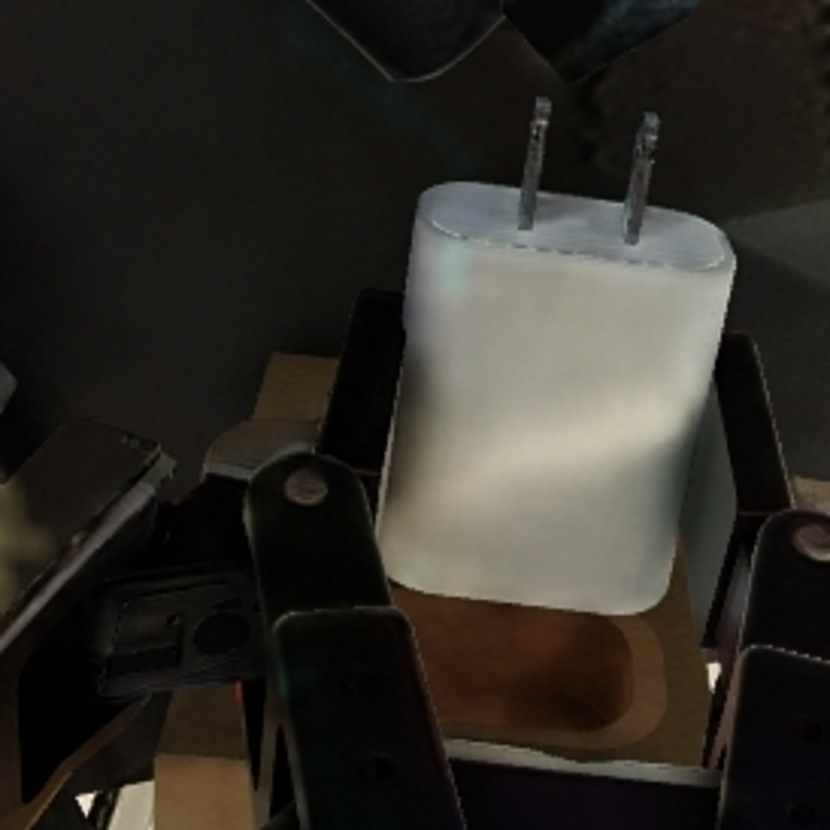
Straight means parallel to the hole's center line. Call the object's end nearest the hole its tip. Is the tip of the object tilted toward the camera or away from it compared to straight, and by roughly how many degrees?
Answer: Toward the camera, 7°

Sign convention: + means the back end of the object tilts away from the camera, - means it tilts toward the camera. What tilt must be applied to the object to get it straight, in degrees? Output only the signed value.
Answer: -7

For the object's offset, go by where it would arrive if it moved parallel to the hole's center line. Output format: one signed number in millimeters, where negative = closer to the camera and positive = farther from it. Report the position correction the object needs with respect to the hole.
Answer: -3.9

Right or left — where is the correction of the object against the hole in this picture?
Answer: Left

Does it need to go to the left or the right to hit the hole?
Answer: left

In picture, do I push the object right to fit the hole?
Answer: No
